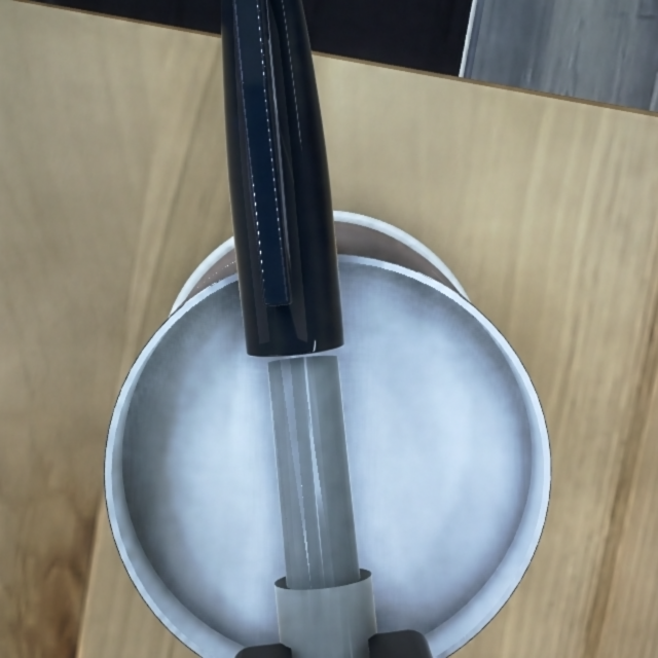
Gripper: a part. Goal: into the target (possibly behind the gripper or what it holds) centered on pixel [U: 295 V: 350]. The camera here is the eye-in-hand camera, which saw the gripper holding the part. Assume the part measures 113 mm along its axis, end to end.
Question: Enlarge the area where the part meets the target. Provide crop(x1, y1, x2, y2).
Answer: crop(70, 298, 430, 658)
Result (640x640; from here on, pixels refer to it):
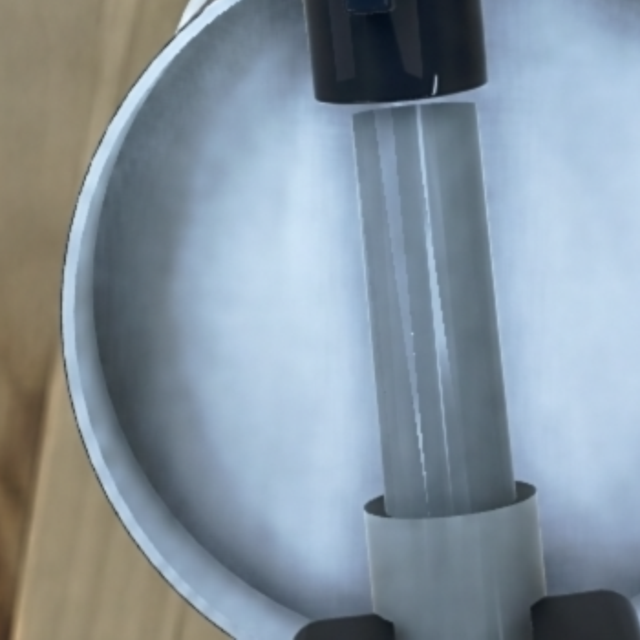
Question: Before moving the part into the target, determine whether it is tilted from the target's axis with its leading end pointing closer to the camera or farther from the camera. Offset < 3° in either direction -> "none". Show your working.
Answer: Leading end at (413, 110)
30 mm back along its center line: (455, 548)
If it were straight, that would be at (454, 520)
The difference has a component of 35.7 px closer to the camera
At about 6.08 px/mm, that's 35.7 / 6.08 = 5.9 mm
Its back end leans asin(5.9 / 30) = 11° that way, so its leading end points farther from the camera
Final answer: Farther
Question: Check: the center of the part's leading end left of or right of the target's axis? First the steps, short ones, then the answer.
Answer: Leading end at (413, 110), target at (402, 92)
Gap along the axis ≈ 1.3 mm
Pushed straight in, it lands at (411, 91)
Its miss has a component of 10.0 px right
Scale that way ≈ 14.18 px/mm
Offset = 10.0 / 14.18 = 0.7 mm
Final answer: Right
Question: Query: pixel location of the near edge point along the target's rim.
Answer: (402, 100)
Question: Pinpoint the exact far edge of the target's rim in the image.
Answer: (401, 85)
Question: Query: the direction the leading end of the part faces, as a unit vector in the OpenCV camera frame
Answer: [-0.10, -0.99, 0.12]
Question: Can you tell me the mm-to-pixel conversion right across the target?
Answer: 14.2
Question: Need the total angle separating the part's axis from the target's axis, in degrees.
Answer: 11°
